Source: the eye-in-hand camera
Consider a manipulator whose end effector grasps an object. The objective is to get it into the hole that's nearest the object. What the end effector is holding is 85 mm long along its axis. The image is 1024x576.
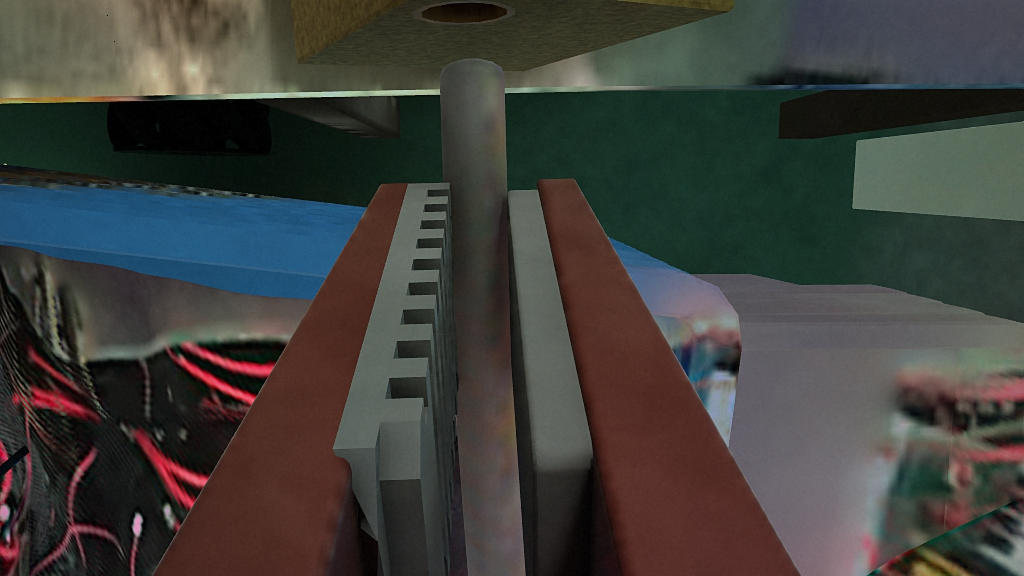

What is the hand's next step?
Tilt the object's rear end 5° towards the camera, pivoting on its leading end. Shift the object 4 mm away from the camera. Then push it straight in.
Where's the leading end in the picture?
(470, 59)
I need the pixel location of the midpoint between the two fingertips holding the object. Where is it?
(481, 272)
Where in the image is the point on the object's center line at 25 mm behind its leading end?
(484, 309)
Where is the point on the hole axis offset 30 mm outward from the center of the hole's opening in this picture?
(483, 307)
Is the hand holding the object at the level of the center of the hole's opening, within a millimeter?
No
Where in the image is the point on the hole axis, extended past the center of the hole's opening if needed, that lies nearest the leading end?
(467, 65)
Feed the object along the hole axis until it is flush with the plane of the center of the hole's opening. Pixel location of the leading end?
(467, 4)
